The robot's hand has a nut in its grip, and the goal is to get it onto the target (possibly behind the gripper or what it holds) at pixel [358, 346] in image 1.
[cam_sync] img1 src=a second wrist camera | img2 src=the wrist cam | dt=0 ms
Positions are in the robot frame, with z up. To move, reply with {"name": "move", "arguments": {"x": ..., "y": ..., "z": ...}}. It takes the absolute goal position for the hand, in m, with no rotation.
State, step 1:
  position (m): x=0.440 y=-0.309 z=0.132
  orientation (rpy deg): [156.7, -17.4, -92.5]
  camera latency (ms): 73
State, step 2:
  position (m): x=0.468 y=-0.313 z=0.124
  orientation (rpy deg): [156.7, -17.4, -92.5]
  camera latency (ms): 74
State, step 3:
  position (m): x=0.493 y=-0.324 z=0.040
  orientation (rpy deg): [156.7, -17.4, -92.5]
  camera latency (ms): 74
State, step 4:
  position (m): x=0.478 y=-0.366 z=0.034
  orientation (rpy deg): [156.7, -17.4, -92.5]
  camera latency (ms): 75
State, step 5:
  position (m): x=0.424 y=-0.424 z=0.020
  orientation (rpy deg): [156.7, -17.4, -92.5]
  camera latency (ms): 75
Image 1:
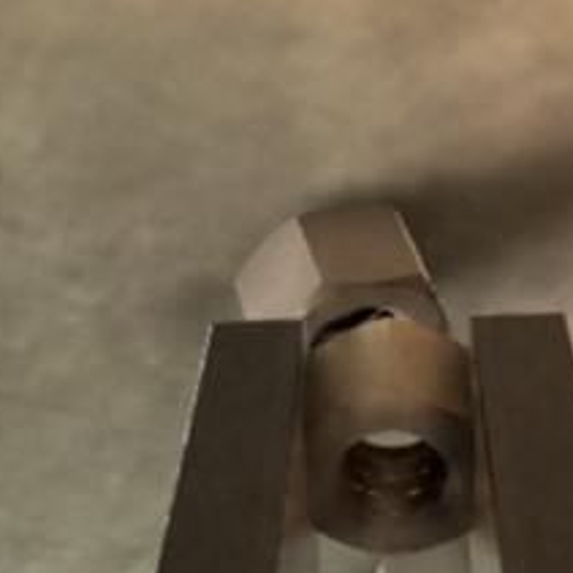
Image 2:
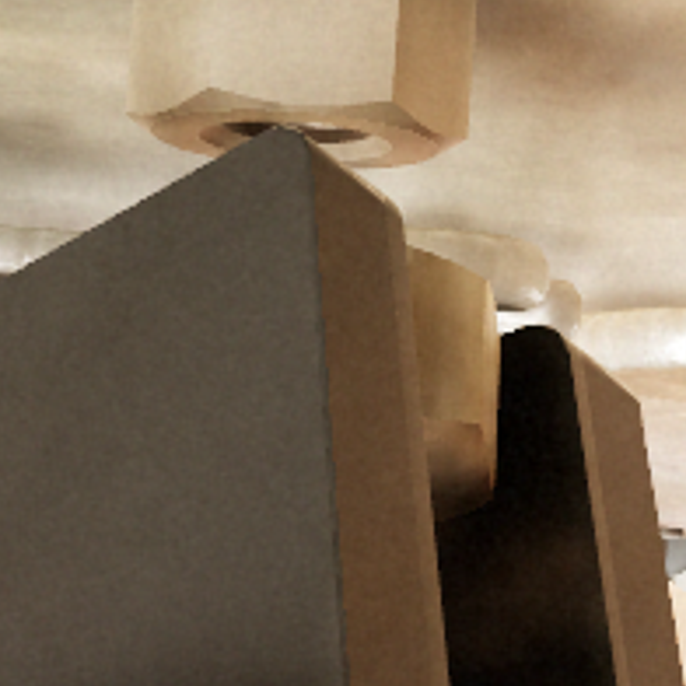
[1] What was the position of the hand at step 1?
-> x=0.440 y=-0.309 z=0.132

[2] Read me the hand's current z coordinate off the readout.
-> 0.020

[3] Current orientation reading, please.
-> [156.7, -17.4, -92.5]

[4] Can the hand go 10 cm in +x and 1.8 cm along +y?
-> {"name": "move", "arguments": {"x": 0.524, "y": -0.406, "z": 0.020}}
